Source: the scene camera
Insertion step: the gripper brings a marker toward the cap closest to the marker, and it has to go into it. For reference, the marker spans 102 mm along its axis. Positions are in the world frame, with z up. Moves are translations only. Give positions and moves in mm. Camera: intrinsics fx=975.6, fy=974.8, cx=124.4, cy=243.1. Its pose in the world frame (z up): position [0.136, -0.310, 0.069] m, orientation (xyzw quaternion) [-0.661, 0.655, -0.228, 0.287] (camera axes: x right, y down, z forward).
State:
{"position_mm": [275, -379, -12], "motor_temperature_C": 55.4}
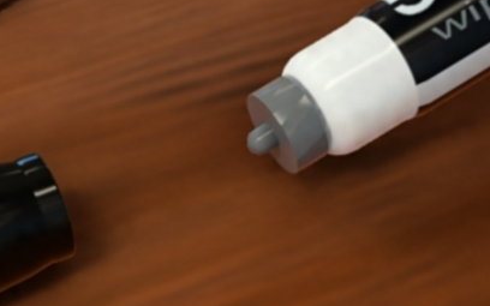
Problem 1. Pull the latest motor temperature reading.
55.4 C
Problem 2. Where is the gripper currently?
[275, -379, -12]
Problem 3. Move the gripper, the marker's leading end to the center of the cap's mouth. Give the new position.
[265, -352, -12]
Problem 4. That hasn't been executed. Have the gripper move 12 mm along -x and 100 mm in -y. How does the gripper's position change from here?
[-12, -100, 0]
